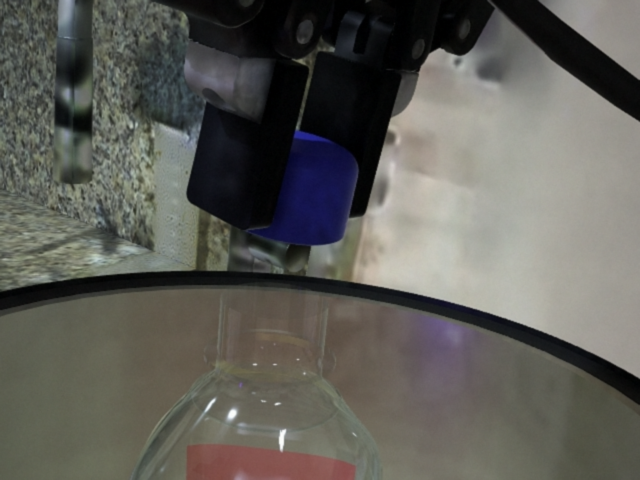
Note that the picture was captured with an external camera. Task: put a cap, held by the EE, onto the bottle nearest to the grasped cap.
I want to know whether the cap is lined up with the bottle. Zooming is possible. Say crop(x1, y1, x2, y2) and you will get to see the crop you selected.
crop(170, 40, 490, 360)
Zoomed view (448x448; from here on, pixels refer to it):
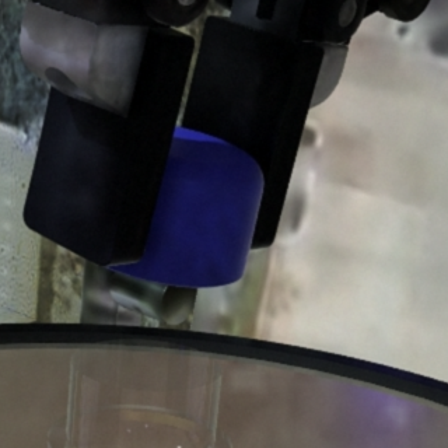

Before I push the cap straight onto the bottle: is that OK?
No. Tilt the cap's tail end 8 degrees left and 4 degrees away from the camera, pivoting on its leading end. Shift the cap 11.5 mm towards the camera. Then push it straight on.
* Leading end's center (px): [155, 253]
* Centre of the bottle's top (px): [146, 363]
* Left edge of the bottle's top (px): [70, 357]
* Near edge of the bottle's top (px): [144, 391]
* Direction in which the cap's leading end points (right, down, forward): [-0.22, 0.92, 0.32]
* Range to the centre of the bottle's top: 21.8 cm
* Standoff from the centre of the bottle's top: 16.3 mm
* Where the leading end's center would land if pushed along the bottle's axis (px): [148, 341]
